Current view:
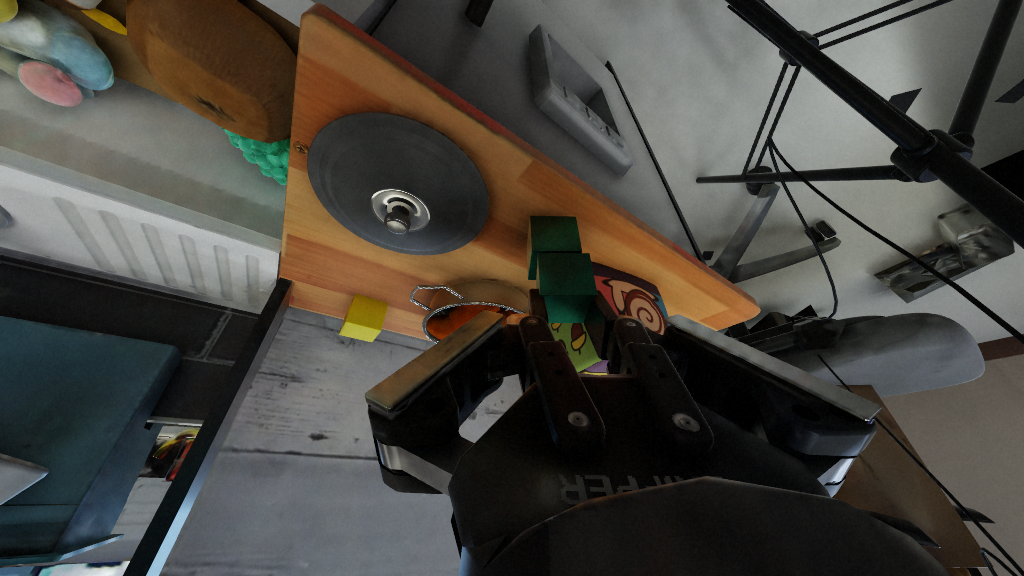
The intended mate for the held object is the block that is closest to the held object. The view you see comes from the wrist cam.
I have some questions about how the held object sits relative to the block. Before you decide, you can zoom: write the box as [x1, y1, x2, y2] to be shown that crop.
[490, 240, 620, 370]
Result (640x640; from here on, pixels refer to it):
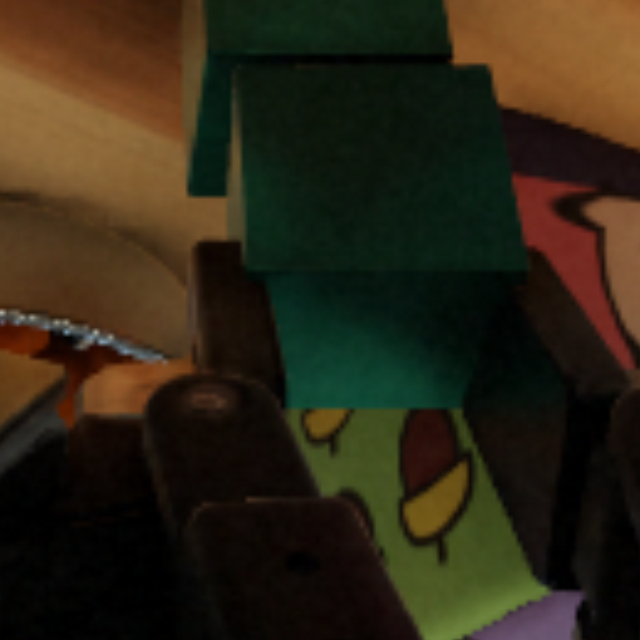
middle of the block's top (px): (312, 131)
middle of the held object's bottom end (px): (349, 144)
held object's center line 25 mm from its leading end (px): (368, 313)
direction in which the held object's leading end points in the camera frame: [0.01, -0.80, 0.60]
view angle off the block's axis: 52°
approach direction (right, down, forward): [0.00, -0.83, 0.56]
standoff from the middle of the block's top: 0.3 cm
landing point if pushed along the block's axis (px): (347, 127)
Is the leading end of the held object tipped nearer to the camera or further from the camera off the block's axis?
further
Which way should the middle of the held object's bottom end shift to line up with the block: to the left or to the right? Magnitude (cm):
left, 0.4 cm
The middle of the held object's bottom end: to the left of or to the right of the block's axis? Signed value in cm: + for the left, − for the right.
-0.4
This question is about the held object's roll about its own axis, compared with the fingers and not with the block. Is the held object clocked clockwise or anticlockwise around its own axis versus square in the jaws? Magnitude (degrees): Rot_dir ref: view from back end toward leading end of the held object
anticlockwise, 2°
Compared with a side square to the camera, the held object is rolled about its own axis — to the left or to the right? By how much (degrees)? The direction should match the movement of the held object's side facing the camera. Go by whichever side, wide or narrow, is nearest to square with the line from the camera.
right, 11°
